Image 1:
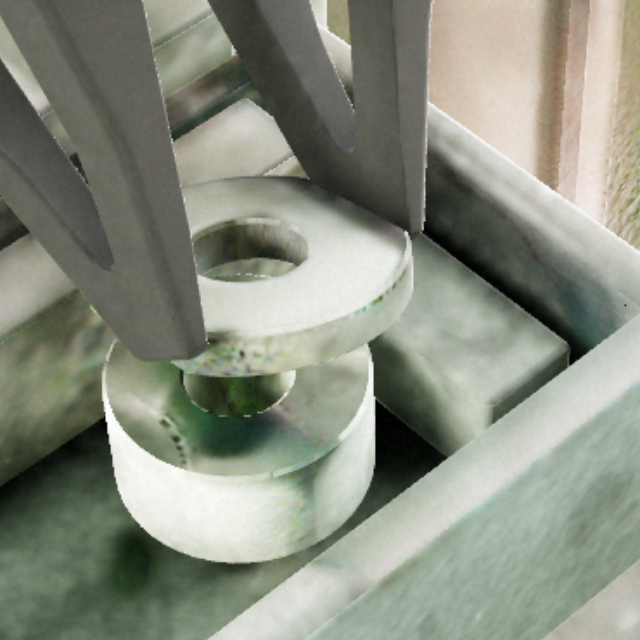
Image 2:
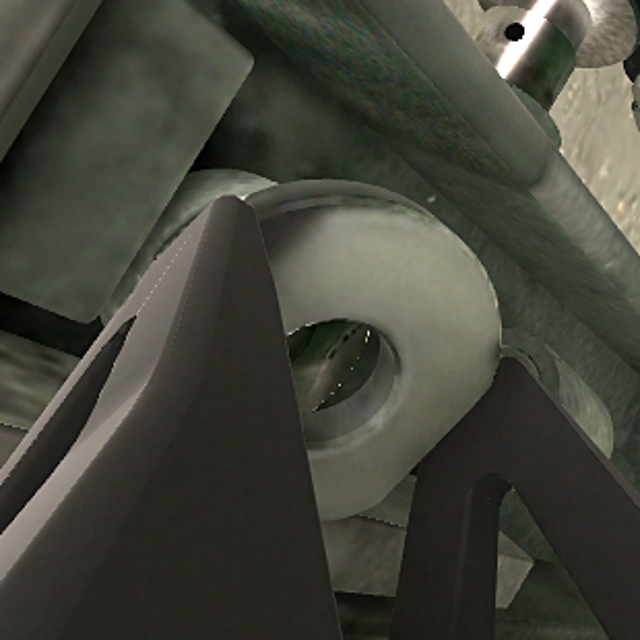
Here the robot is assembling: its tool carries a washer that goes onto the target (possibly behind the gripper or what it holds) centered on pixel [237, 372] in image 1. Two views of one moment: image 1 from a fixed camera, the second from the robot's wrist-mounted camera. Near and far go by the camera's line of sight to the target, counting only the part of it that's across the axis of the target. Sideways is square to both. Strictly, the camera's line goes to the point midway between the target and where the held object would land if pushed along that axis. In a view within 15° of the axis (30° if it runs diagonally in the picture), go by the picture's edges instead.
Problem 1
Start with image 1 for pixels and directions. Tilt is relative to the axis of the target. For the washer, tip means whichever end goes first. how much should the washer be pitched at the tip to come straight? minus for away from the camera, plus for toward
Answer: -17°
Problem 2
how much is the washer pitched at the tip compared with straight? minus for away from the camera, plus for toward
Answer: +17°
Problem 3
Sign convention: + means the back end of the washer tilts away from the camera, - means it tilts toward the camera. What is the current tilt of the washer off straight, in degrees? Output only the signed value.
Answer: +17
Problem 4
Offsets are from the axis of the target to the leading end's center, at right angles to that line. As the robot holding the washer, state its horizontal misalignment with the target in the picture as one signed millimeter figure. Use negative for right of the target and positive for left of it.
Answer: -3.1 mm
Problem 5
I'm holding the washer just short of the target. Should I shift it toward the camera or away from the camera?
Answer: I should shift it toward the camera.
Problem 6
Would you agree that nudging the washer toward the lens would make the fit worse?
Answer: No
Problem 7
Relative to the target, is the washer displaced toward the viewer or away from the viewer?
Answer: Away from the viewer
